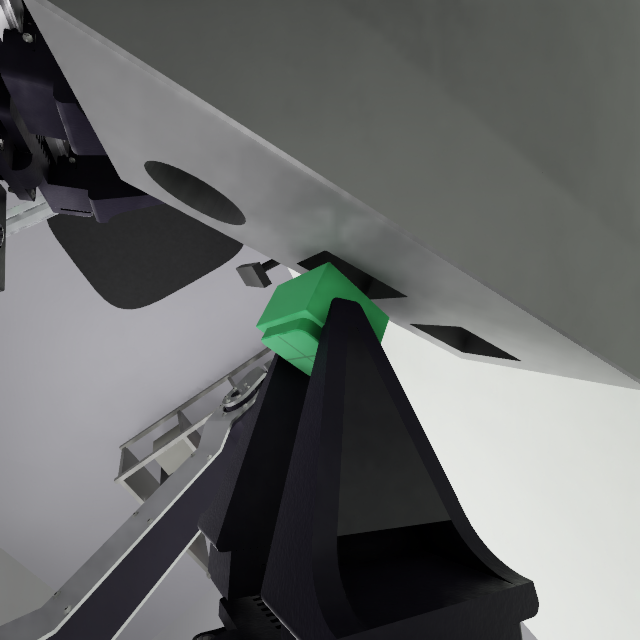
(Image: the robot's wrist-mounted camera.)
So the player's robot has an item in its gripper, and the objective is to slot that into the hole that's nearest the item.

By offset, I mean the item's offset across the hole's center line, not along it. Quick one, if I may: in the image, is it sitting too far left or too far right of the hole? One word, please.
left
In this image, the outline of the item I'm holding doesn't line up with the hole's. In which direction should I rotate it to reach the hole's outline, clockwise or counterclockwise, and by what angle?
Counterclockwise, 11°.
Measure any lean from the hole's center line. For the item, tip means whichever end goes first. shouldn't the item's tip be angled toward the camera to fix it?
yes
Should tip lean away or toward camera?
toward
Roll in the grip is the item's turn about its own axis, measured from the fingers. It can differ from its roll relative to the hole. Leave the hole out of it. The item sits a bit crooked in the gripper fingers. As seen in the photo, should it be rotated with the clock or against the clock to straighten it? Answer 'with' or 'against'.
against
